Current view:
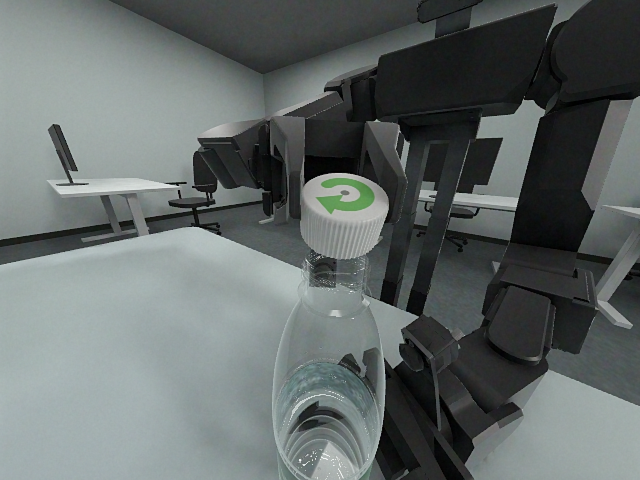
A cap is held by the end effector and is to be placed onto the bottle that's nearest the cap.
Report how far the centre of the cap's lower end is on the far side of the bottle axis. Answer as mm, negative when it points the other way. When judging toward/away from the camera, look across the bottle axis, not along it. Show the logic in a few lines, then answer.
Bottom at (339, 228), bottle at (336, 257)
Gap along the axis ≈ 11.4 mm
Pushed straight on, it lands at (337, 253)
Its miss has a component of 3.3 px away from the camera
Scale that way ≈ 1.03 px/mm
Offset = 3.3 / 1.03 = 3.2 mm
Answer: 3.2
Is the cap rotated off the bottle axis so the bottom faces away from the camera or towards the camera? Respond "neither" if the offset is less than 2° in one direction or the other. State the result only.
Away
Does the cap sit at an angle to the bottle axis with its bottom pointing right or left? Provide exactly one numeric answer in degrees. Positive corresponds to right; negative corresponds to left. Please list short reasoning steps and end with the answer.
Bottom at (339, 228)
10 mm back along its center line: (342, 209)
If it were straight, that would be at (340, 204)
The difference has a component of 1.7 px right
At about 2.64 px/mm, that's 1.7 / 2.64 = 0.6 mm
Its top leans asin(0.6 / 10) = 3° that way, so its bottom points left
Answer: -3
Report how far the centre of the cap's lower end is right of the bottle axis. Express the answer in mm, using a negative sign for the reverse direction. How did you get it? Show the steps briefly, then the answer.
Bottom at (339, 228), bottle at (336, 257)
Gap along the axis ≈ 11.4 mm
Pushed straight on, it lands at (337, 253)
Its miss has a component of 0.7 px right
Scale that way ≈ 2.37 px/mm
Offset = 0.7 / 2.37 = 0.3 mm
Answer: 0.3
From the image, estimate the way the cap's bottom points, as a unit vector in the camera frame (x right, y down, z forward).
[-0.04, 0.68, 0.73]
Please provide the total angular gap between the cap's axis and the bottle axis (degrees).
25°
